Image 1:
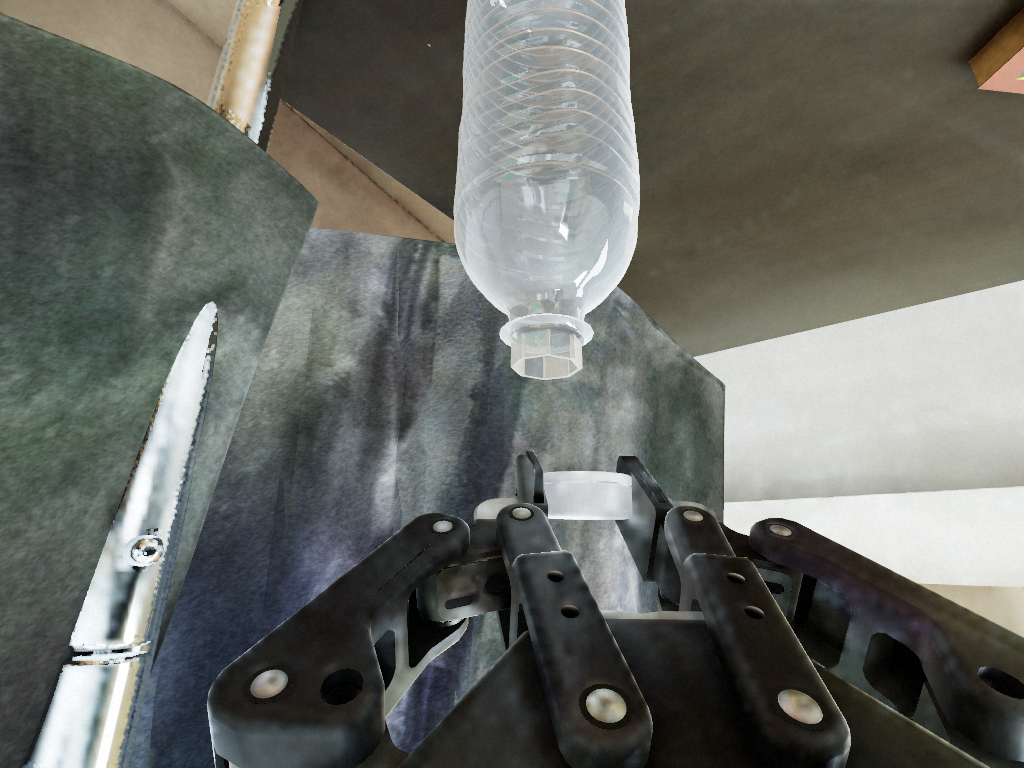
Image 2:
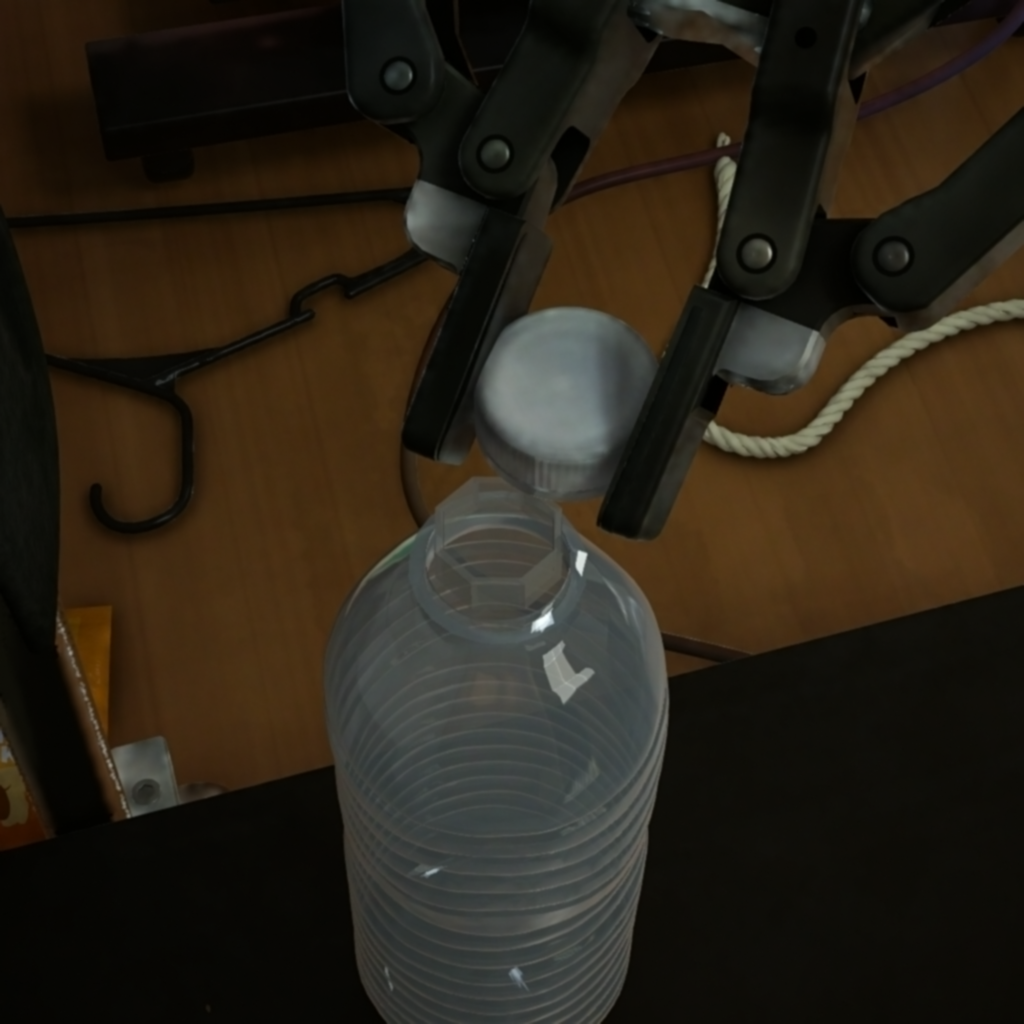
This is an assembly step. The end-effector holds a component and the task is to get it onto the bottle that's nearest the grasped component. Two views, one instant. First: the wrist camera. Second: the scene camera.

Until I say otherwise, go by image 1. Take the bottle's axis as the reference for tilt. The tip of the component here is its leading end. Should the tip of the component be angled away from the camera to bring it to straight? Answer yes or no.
yes
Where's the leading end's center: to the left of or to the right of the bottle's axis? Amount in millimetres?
Right, 10.7 mm
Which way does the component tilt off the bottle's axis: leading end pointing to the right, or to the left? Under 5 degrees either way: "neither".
neither
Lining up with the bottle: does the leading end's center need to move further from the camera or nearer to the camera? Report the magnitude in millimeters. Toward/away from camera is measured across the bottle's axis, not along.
Further, 0.4 mm
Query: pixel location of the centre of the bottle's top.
(546, 368)
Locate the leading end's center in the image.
(582, 476)
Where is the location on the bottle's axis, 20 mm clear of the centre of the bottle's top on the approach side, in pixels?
(546, 427)
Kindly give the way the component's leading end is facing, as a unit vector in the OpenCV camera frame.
[0.02, -0.96, 0.28]
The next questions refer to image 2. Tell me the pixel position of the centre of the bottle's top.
(499, 529)
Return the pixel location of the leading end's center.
(567, 422)
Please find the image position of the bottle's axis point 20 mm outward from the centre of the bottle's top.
(499, 463)
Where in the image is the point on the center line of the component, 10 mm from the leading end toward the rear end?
(568, 387)
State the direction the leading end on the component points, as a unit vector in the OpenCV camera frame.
[0.01, 0.50, 0.87]
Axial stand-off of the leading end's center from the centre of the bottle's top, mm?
35.5 mm
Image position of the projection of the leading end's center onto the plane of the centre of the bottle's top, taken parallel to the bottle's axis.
(560, 544)
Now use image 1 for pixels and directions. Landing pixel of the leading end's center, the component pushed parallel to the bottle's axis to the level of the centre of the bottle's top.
(579, 367)
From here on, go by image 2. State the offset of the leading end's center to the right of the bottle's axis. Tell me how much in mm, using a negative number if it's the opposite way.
10.5
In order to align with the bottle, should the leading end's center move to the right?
No
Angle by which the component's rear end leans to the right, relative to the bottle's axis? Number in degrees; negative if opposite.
-1
